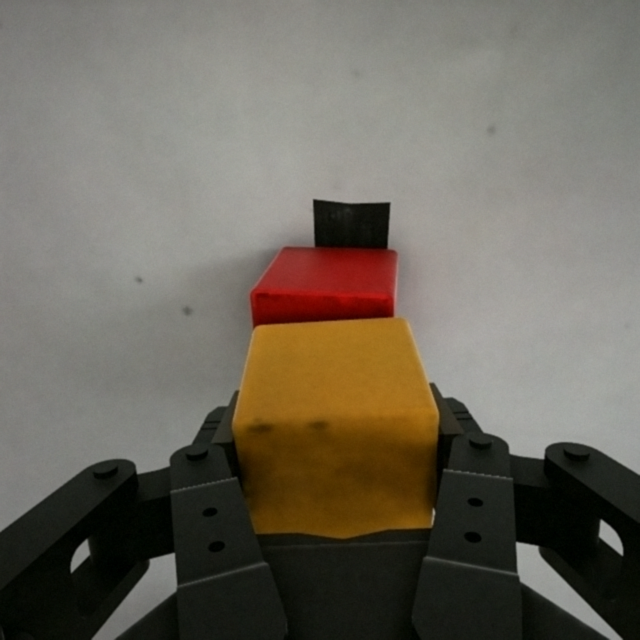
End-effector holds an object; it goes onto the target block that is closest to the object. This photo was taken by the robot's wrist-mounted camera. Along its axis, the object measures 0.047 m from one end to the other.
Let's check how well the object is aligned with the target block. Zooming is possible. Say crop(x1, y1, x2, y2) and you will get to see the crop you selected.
crop(190, 220, 560, 590)
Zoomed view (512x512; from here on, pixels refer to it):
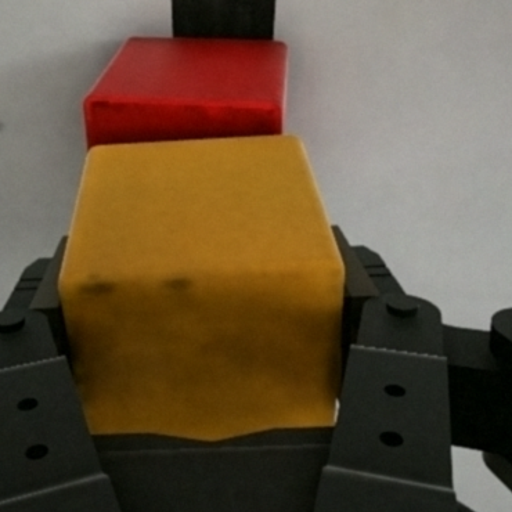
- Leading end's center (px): (198, 224)
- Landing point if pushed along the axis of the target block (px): (202, 211)
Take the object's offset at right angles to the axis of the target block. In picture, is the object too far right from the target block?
Yes
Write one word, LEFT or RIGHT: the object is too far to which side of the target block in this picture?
RIGHT
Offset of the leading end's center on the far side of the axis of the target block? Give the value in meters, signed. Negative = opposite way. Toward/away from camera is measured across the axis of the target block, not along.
0.0033
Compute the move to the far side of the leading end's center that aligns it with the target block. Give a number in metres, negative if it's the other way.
-0.0033
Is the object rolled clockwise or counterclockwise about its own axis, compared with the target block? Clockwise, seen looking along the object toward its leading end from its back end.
Counterclockwise
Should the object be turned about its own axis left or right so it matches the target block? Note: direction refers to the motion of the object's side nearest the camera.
Right
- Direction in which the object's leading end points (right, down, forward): [-0.01, -0.47, 0.88]
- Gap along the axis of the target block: 0.0057 m
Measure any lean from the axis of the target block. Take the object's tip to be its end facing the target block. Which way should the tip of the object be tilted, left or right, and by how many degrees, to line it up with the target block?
Right, 10 degrees
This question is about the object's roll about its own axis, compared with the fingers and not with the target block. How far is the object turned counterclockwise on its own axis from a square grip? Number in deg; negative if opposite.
1
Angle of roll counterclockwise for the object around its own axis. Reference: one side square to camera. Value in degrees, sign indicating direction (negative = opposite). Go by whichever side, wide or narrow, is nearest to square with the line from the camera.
0
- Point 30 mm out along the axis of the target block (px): (157, 269)
